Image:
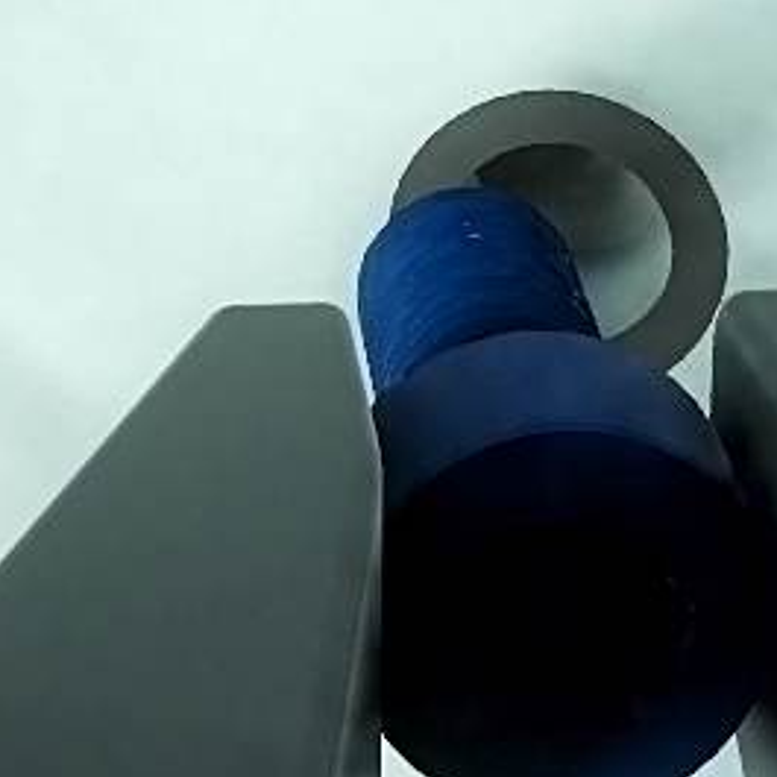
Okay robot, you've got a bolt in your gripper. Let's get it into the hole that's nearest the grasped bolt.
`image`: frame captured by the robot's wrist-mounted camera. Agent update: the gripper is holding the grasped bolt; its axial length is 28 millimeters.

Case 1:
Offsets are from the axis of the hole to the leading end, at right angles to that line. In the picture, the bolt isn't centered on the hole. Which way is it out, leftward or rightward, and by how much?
Leftward, 3.0 mm

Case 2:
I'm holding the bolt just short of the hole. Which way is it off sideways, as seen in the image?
Left.

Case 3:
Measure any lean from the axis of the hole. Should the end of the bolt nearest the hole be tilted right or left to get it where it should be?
right

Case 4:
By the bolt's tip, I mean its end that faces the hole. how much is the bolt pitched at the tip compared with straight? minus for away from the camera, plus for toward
-7°

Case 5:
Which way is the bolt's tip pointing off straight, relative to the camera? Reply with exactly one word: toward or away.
away

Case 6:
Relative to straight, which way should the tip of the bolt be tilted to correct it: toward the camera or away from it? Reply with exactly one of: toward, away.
toward
